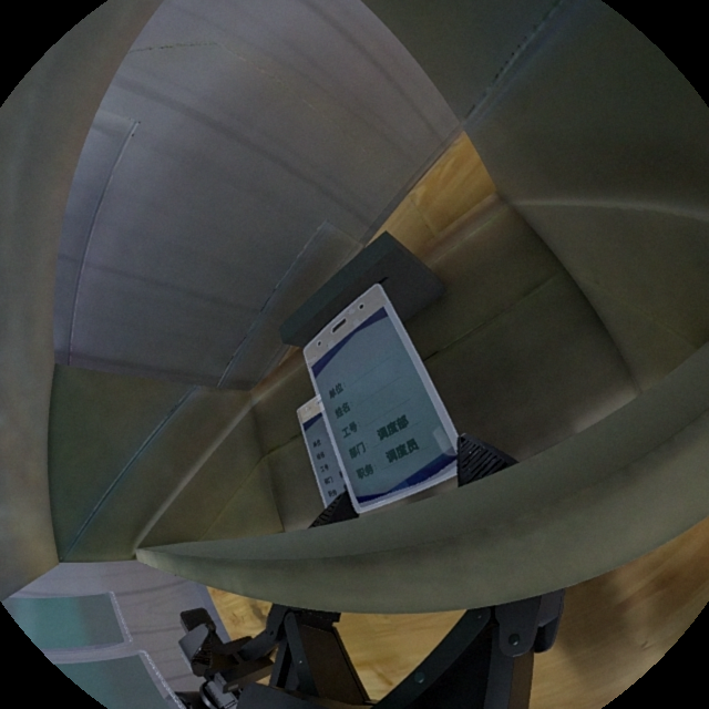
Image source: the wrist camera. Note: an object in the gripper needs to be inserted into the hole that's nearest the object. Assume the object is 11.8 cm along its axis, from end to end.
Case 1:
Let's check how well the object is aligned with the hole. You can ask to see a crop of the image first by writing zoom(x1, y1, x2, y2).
zoom(120, 170, 530, 580)
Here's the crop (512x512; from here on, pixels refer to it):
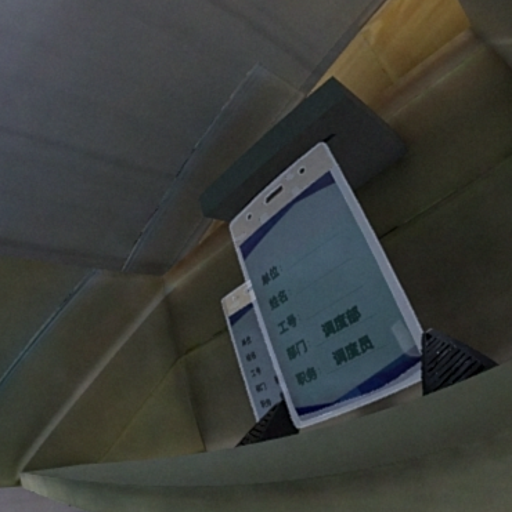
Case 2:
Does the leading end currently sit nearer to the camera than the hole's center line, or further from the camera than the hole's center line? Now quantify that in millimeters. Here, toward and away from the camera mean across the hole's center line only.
Nearer, 9.3 mm
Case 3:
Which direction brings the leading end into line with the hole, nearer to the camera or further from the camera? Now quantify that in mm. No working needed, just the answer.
Further, 9.3 mm
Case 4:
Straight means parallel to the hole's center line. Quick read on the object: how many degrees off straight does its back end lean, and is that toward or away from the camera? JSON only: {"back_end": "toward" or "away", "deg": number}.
{"back_end": "toward", "deg": 3}
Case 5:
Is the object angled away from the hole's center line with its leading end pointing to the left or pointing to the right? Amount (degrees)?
Left, 2°
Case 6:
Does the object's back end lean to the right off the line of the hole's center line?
Yes
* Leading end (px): [270, 185]
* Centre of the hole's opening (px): [283, 173]
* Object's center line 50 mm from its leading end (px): [303, 266]
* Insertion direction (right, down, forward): [-0.31, -0.84, 0.44]
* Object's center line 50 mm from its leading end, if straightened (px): [301, 269]
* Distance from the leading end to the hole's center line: 12.5 mm
